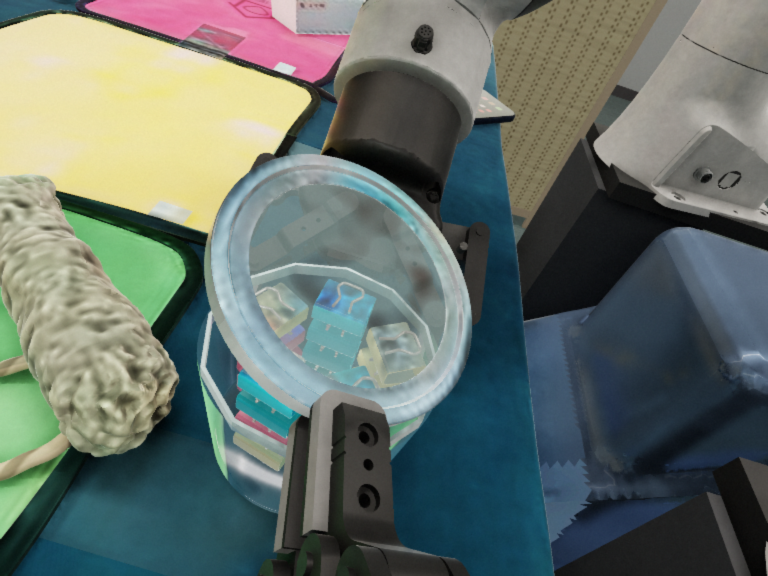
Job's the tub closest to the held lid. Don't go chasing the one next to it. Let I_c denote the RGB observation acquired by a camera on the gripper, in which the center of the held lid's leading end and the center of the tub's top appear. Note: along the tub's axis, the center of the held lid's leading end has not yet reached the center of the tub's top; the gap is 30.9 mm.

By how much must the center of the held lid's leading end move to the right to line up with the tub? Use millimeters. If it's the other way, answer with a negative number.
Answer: -2
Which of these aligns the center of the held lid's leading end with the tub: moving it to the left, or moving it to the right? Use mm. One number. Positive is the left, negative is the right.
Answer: +2
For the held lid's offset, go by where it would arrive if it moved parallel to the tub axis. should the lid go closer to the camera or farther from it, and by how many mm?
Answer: closer to the camera, 5 mm
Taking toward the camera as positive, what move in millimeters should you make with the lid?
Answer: 5 mm
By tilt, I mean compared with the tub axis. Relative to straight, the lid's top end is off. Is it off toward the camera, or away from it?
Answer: toward
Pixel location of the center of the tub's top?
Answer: (327,343)
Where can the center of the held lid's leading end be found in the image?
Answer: (351,284)
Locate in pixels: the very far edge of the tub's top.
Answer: (350,267)
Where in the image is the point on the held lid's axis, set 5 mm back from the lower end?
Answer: (358,278)
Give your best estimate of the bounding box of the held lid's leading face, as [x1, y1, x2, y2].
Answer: [203, 166, 459, 430]
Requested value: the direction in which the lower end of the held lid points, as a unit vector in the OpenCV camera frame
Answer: [-0.54, 0.41, 0.73]
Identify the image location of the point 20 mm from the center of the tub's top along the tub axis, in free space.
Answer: (336,311)
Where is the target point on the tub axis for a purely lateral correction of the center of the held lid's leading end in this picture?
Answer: (342,291)
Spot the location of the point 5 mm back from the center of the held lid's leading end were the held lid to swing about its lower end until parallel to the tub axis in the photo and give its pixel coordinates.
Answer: (354,275)
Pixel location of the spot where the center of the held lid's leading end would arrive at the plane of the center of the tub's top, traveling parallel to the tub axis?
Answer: (336,336)
